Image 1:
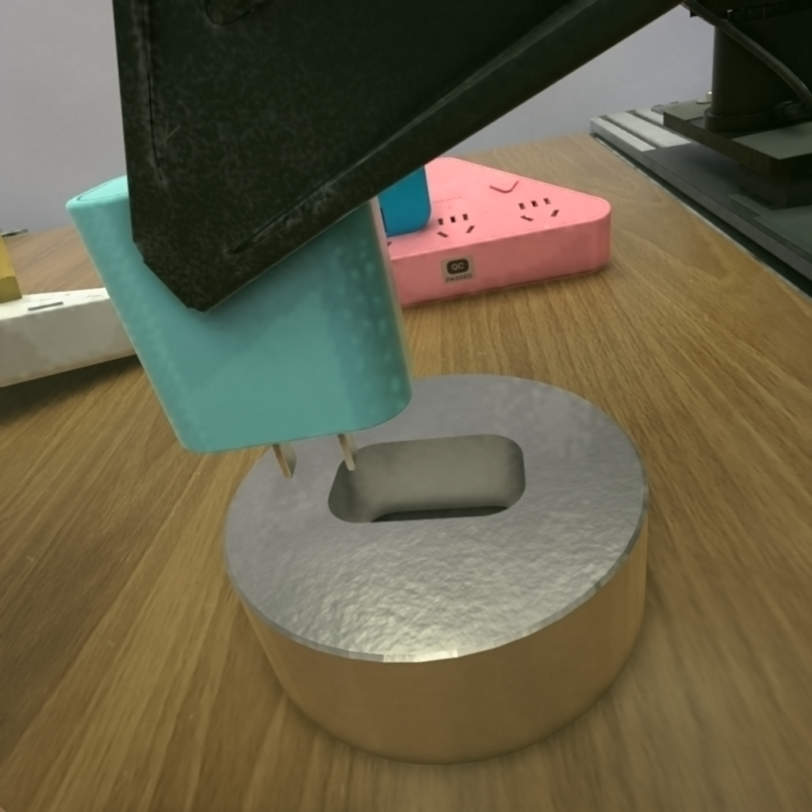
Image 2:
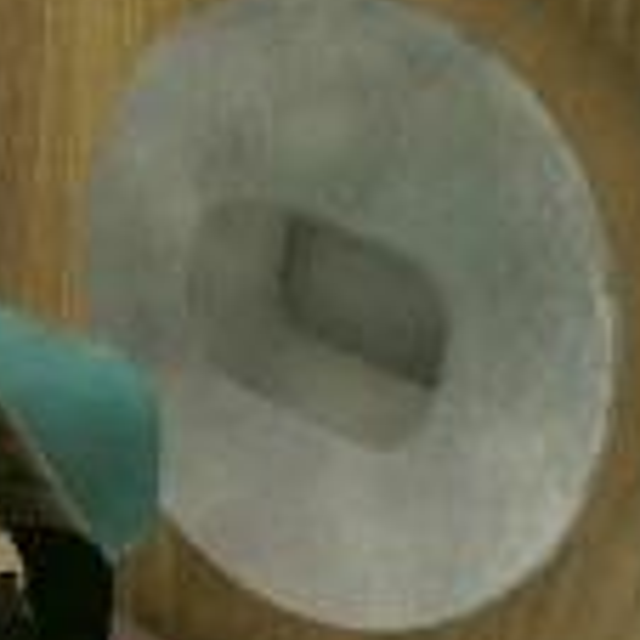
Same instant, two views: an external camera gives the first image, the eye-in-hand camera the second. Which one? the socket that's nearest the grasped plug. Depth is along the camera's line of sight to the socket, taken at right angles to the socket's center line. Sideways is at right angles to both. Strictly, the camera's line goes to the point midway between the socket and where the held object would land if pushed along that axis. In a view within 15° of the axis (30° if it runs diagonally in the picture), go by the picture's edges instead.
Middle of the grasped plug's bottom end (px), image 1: (323, 467)
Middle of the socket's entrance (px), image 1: (425, 475)
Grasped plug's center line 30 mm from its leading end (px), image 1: (277, 332)
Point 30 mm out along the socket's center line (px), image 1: (401, 358)
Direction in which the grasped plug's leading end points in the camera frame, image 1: [0.19, 0.83, 0.52]
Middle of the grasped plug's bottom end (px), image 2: (133, 388)
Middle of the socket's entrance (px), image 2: (306, 319)
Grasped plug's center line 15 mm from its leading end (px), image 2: (53, 417)
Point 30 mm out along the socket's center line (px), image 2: (156, 377)
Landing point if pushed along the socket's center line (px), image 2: (201, 362)
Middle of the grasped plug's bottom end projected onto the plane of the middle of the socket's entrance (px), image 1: (340, 522)
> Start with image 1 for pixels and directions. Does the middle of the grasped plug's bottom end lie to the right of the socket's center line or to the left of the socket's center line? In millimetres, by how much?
Left, 20.5 mm
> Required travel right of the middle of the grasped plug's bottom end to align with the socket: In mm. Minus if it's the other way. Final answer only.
20.5
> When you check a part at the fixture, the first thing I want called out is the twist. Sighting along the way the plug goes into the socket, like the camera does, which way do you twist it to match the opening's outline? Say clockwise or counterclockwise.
clockwise
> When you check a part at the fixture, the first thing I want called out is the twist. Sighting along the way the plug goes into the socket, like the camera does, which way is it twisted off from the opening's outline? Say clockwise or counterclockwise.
counterclockwise
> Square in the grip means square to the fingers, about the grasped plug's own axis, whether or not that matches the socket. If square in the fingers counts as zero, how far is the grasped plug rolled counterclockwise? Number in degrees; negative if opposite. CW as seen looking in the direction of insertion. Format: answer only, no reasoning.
1
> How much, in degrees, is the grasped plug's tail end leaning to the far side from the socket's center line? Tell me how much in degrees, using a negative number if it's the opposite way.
0
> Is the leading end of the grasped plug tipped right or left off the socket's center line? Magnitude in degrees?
Right, 1°
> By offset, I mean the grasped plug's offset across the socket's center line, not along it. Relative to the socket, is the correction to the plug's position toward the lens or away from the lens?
Away from the lens
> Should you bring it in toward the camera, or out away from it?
Out away from it
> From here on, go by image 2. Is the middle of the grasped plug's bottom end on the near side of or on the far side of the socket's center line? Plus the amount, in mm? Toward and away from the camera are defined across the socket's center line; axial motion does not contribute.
Far side, 21.9 mm
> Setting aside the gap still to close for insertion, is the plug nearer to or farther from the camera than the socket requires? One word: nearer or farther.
farther
